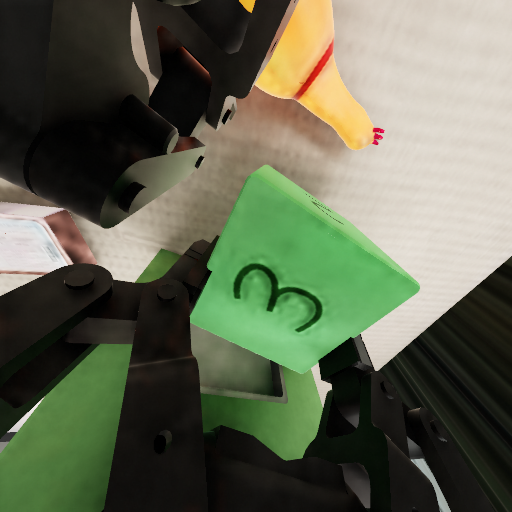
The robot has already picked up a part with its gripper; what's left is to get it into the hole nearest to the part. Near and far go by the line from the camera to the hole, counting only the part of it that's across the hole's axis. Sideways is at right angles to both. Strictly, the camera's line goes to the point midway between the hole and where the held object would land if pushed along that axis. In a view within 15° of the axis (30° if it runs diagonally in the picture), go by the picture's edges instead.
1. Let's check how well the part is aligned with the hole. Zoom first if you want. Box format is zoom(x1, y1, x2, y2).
zoom(60, 150, 370, 460)
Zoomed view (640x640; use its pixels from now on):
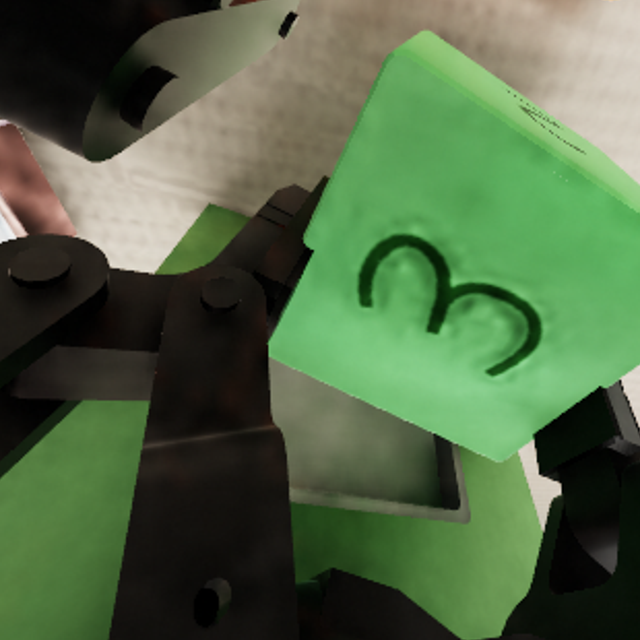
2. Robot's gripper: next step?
Swing the part's rear end 4.2° left, pivoting on its leading end. Roll it 9.8° counterclockwise, as seen from its rear end. Move the part 5.7 mm to the near side. Then slide it straight in.
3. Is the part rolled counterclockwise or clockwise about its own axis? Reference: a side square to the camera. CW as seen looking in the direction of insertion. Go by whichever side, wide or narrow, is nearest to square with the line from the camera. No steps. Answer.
Counterclockwise
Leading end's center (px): [400, 313]
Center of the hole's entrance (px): [355, 376]
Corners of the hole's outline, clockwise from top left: [275, 276], [432, 325], [462, 511], [205, 476]
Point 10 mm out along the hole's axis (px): [366, 360]
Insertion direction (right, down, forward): [-0.46, 0.76, 0.46]
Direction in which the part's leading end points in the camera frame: [-0.51, 0.72, 0.47]
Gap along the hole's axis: 30.0 mm
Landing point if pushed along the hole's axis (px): [363, 366]
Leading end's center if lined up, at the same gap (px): [392, 322]
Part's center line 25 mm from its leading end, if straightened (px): [438, 258]
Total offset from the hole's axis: 5.7 mm
